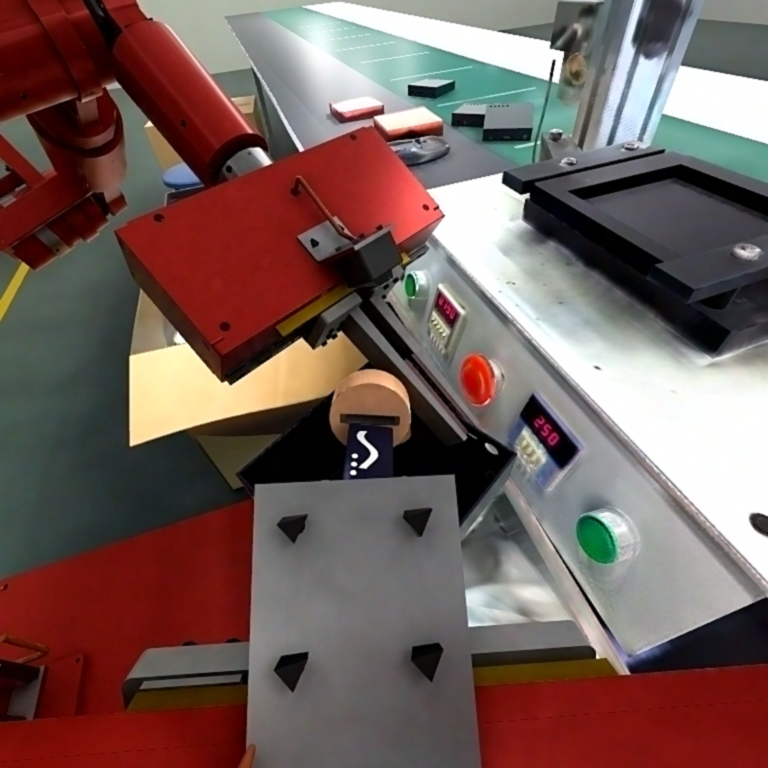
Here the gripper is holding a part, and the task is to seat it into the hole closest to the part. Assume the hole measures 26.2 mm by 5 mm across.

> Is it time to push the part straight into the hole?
Not yet. Tilt the part's rear end 13° towards the camera, pivoting on its leading end. Roll it 4° counterclockwise, as seen from its rear end. Move the part 2 mm towards the camera. Then guide it straight in.

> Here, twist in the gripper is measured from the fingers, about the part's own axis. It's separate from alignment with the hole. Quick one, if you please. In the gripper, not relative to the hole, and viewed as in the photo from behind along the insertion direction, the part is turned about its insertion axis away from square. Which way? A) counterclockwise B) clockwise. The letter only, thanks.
B

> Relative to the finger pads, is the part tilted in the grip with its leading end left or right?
right

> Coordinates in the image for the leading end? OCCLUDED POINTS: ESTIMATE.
(371, 426)

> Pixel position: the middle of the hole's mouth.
(369, 419)

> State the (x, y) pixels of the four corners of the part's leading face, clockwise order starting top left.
(349, 422), (393, 427), (392, 429), (349, 425)

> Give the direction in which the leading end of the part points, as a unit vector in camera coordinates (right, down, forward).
[0.01, -0.62, 0.78]

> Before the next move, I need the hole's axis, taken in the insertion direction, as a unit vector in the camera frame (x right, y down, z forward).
[0.01, -0.43, 0.90]

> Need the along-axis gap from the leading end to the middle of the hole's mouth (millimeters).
4 mm

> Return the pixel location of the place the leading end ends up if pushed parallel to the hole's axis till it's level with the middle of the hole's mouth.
(371, 422)

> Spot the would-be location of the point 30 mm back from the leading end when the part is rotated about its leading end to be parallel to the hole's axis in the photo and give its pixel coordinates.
(368, 460)
